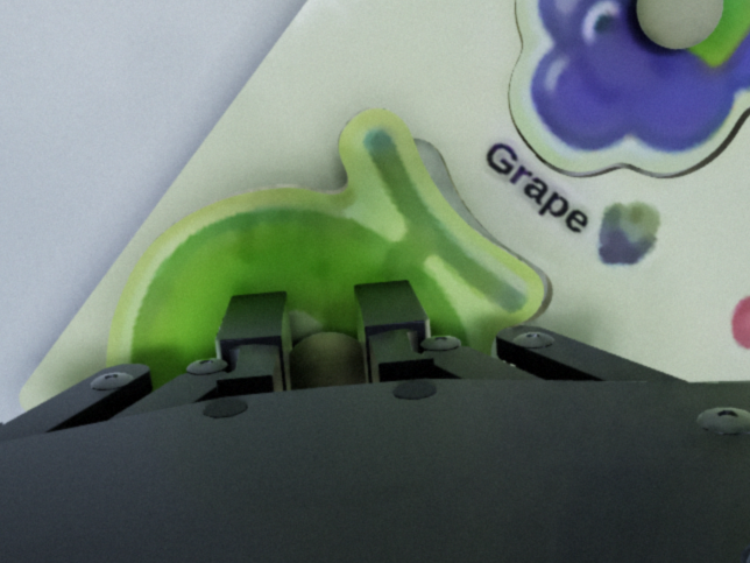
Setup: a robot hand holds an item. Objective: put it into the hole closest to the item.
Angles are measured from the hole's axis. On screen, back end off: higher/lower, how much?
Lower, 2°
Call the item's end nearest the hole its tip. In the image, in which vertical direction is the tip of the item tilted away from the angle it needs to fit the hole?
Up
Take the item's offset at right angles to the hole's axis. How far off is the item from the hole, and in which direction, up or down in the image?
6.5 mm up
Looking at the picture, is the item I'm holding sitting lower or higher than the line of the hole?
higher
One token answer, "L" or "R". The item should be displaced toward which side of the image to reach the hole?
R
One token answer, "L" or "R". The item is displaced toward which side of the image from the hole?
L
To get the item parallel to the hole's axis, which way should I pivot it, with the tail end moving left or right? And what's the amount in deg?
0°
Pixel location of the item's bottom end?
[326, 332]
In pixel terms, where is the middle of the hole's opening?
[372, 332]
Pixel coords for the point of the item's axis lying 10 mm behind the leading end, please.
[328, 353]
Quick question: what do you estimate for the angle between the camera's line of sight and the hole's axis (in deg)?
15
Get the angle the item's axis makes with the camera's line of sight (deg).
16
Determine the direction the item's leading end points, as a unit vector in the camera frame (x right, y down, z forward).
[-0.06, -0.20, 0.98]
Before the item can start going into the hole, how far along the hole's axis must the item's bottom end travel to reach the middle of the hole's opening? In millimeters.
Can't tell exactly from nearly end-on: about 17 to 35 mm. A look from the side would help.
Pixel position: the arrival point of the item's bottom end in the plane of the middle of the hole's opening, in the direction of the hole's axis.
[322, 295]
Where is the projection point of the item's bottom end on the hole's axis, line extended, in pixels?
[385, 375]
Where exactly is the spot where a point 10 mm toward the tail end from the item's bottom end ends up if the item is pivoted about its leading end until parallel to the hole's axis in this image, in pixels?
[328, 351]
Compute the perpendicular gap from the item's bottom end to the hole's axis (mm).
10.5
